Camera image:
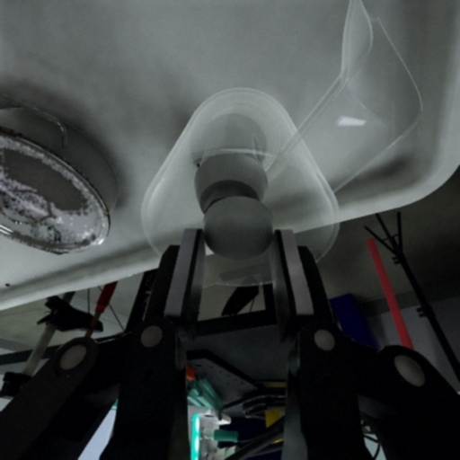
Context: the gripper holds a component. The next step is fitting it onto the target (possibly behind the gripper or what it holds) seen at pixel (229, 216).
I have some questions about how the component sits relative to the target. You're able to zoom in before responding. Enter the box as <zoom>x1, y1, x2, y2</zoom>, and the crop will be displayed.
<zoom>180, 160, 300, 280</zoom>
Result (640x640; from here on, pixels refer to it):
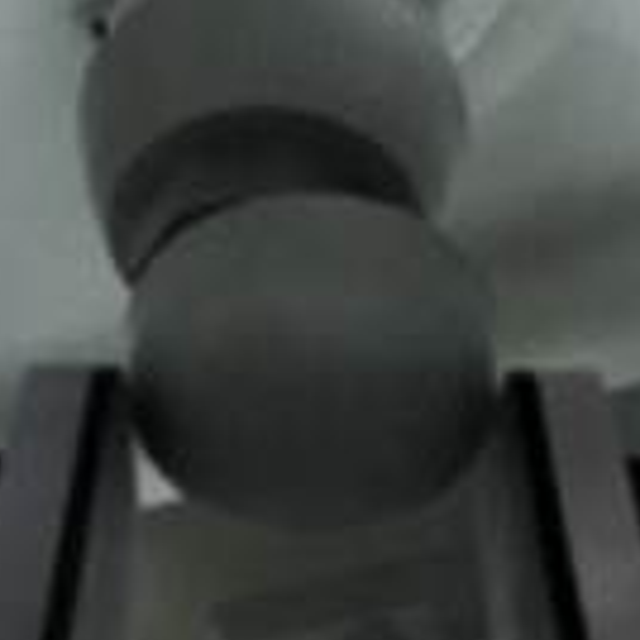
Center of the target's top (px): (262, 298)
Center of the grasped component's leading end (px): (311, 343)
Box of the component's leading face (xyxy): [126, 193, 499, 465]
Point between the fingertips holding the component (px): (309, 427)
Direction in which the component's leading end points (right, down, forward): [0.03, -0.71, 0.71]
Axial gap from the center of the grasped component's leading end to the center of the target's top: 10.9 mm
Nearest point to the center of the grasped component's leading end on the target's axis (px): (257, 387)

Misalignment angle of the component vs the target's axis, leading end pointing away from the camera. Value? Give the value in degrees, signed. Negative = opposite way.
1

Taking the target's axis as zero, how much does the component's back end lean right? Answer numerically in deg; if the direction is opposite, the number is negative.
0

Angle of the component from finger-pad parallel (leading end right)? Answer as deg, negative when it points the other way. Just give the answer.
0

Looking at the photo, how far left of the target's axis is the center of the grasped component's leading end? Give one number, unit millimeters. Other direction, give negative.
-4.3

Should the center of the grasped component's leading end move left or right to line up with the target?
Left

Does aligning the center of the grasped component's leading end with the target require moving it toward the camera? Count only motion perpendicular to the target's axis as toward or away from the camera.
No
